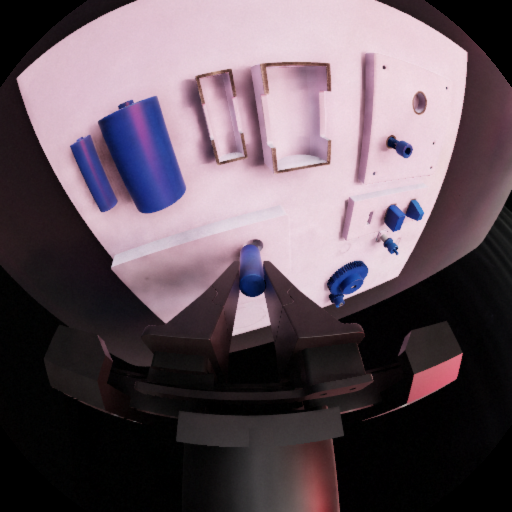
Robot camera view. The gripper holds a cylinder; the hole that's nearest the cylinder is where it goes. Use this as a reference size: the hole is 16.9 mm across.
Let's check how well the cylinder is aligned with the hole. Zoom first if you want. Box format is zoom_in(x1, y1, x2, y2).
zoom_in(190, 210, 310, 330)
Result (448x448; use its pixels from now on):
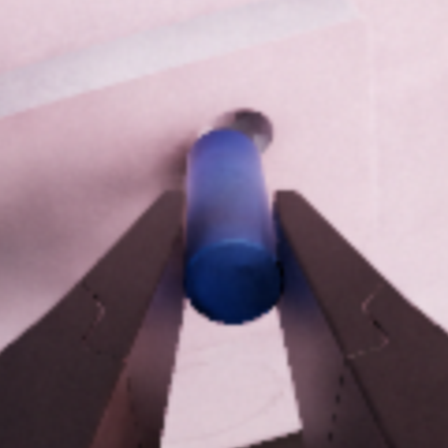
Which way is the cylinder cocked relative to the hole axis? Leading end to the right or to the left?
right
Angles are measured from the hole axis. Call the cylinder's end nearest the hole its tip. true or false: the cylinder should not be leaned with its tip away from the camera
true
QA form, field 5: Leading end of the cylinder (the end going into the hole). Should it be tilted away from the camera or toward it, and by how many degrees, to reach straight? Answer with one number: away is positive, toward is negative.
-25°
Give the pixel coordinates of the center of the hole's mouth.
(236, 139)
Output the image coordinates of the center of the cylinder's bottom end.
(223, 162)
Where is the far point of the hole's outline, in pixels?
(244, 164)
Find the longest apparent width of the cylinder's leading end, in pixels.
75
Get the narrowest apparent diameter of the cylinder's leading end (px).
68
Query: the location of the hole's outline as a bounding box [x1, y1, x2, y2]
[198, 110, 273, 167]
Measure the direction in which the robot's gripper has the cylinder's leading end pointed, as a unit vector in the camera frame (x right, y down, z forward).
[-0.06, -0.39, 0.92]
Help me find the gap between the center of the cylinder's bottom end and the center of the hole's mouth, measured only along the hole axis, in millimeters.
6
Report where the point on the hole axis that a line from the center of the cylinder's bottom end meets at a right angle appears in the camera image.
(242, 158)
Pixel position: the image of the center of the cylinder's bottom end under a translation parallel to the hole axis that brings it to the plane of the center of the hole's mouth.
(217, 143)
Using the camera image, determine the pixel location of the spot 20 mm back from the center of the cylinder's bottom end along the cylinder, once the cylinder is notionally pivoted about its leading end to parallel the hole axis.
(247, 234)
